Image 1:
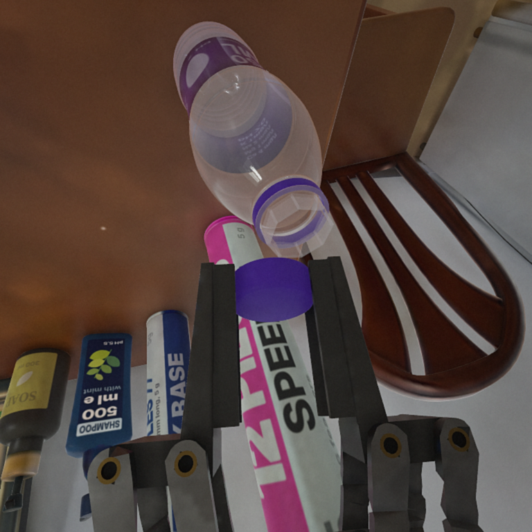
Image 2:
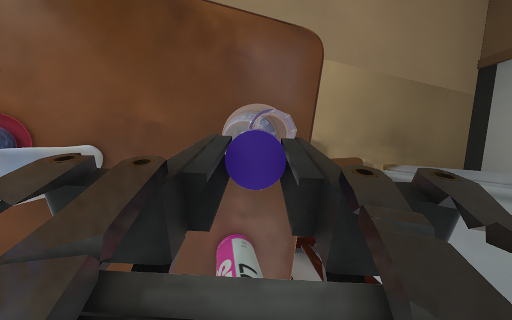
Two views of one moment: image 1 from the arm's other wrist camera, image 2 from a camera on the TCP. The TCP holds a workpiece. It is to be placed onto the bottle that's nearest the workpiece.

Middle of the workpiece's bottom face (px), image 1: [270, 280]
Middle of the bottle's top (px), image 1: [300, 234]
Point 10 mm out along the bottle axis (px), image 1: [310, 252]
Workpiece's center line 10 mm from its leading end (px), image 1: [273, 302]
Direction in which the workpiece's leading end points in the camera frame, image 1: [-0.07, -0.83, 0.55]
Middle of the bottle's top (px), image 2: [276, 131]
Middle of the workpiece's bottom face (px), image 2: [255, 157]
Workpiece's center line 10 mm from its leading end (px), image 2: [255, 160]
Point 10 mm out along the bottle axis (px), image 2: [281, 129]
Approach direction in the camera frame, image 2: [-0.19, -0.05, 0.98]
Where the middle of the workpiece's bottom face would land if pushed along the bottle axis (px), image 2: [253, 157]
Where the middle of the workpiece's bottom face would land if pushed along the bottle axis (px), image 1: [266, 269]

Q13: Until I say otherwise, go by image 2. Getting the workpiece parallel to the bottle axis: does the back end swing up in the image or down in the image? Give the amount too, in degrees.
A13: 8° up

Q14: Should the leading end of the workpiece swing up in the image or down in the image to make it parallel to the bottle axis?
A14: Down

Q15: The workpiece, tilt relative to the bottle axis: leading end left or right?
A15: Right

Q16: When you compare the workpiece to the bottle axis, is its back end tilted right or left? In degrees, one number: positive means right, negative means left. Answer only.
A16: -12

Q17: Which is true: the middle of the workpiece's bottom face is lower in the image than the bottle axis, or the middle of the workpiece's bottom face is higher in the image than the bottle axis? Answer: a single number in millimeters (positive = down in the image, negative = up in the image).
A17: +15.8

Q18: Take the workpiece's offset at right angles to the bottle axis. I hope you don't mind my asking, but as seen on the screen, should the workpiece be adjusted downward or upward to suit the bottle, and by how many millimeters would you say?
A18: Upward, 15.8 mm
